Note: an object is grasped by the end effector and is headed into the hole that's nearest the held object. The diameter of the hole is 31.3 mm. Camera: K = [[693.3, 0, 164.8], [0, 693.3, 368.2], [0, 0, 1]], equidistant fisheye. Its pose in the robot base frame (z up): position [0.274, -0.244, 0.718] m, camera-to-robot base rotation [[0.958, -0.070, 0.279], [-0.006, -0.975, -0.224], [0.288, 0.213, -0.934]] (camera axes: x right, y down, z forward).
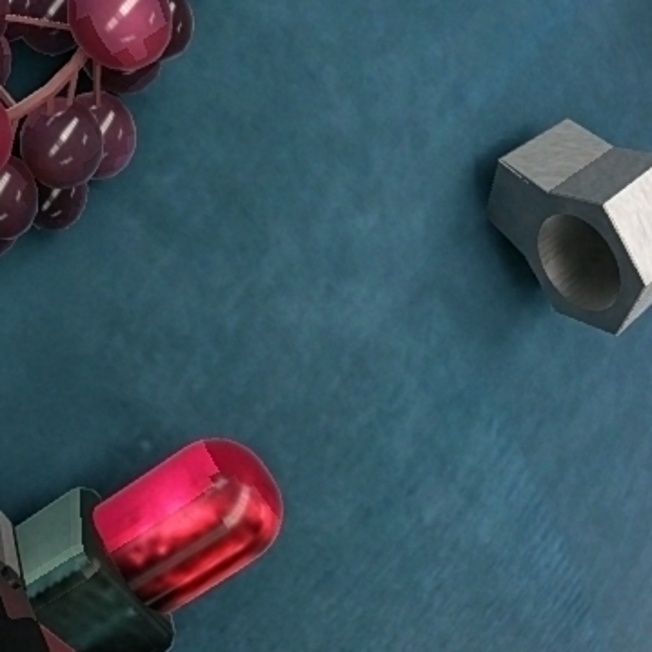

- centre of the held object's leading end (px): (268,471)
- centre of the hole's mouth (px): (577,263)
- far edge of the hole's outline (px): (552,282)
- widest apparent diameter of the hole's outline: 107 px
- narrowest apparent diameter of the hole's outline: 68 px
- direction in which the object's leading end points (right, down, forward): [0.82, -0.57, -0.07]
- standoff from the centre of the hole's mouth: 111 mm
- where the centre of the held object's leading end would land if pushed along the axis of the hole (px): (575,251)
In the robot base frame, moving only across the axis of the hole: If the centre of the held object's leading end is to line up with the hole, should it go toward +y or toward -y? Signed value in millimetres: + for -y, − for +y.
+4
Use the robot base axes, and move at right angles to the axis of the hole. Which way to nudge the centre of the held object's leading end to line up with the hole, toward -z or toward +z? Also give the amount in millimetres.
0 mm
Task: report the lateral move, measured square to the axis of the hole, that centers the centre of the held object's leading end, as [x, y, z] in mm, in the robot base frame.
[1.8, -3.5, -0.4]
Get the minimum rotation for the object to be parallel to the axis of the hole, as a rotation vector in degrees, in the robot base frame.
[-5, 9, -7]
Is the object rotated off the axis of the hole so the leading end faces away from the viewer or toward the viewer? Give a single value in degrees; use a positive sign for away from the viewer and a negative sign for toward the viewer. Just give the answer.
-12
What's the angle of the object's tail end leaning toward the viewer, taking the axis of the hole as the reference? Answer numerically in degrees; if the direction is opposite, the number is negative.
-12
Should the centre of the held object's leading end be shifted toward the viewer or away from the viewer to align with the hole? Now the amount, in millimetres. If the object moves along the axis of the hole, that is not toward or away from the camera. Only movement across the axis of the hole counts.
away, 2 mm
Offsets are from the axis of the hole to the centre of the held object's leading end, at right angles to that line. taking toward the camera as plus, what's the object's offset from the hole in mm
+2 mm
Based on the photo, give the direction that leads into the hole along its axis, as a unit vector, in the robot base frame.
[0.89, 0.46, 0.00]
